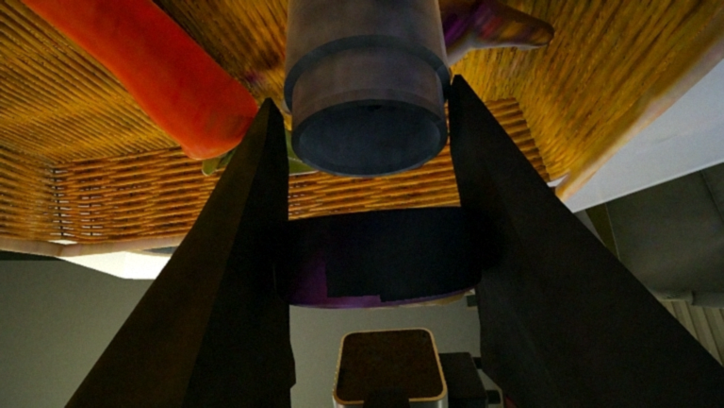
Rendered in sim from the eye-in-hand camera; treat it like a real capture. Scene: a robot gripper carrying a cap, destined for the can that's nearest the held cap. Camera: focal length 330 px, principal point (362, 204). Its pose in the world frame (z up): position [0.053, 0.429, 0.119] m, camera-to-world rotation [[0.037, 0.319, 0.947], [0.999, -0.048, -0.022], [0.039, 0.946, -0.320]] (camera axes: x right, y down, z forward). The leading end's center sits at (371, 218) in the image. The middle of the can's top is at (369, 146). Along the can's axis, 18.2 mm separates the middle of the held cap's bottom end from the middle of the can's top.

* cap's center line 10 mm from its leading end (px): (375, 258)
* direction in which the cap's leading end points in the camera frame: [-0.08, -0.99, 0.10]
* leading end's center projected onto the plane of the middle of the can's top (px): (368, 153)
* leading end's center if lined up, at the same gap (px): (372, 214)

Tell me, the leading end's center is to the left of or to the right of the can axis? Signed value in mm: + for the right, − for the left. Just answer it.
-0.3

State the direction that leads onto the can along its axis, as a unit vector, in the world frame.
[0.00, 0.00, -1.00]

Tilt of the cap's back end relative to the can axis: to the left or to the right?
right

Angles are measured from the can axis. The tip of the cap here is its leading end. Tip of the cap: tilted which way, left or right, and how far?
2° to the left

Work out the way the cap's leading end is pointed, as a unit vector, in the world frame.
[-0.22, -0.04, -0.97]

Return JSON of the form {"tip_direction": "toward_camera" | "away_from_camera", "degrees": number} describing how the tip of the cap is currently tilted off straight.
{"tip_direction": "toward_camera", "degrees": 13}

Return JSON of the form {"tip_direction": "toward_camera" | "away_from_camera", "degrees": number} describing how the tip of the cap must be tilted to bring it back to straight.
{"tip_direction": "away_from_camera", "degrees": 13}

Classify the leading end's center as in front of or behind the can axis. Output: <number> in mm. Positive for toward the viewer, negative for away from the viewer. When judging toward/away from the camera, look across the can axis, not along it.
-3.6

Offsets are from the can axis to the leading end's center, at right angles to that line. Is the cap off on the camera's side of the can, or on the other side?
the other side

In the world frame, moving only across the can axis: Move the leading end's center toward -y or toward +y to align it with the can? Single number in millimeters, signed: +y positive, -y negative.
0.3

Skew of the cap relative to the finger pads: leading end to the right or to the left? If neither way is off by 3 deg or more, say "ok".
ok
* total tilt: 13 deg
